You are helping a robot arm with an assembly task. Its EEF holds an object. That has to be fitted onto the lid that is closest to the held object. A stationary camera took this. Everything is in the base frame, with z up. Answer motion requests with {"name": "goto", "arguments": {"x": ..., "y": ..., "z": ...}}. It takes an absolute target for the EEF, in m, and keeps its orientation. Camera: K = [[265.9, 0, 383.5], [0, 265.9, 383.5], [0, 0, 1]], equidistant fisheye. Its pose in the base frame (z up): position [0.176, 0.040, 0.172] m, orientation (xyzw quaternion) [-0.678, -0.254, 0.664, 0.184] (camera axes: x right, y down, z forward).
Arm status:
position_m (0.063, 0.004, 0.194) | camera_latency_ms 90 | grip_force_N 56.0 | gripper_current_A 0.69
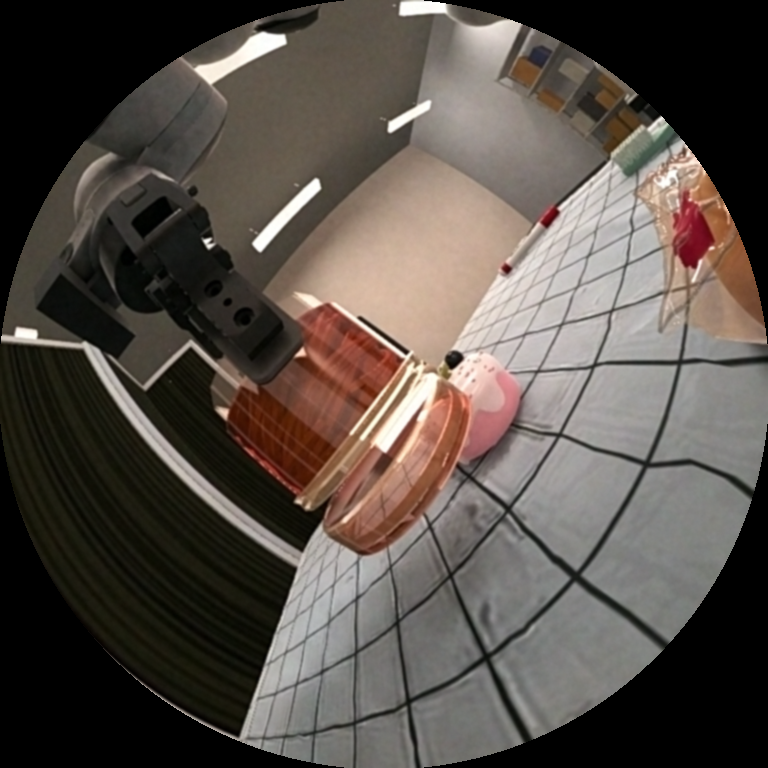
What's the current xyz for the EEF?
(0.063, 0.004, 0.194)
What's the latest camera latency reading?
90 ms
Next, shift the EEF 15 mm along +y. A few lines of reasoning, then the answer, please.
Now at (0.063, 0.004, 0.194)
Move by (0.000, 0.015, 0.000)
x: 0.063 + 0.000 = 0.063
y: 0.004 + 0.015 = 0.019
z: 0.194 + 0.000 = 0.194
Answer: {"name": "goto", "arguments": {"x": 0.063, "y": 0.019, "z": 0.194}}
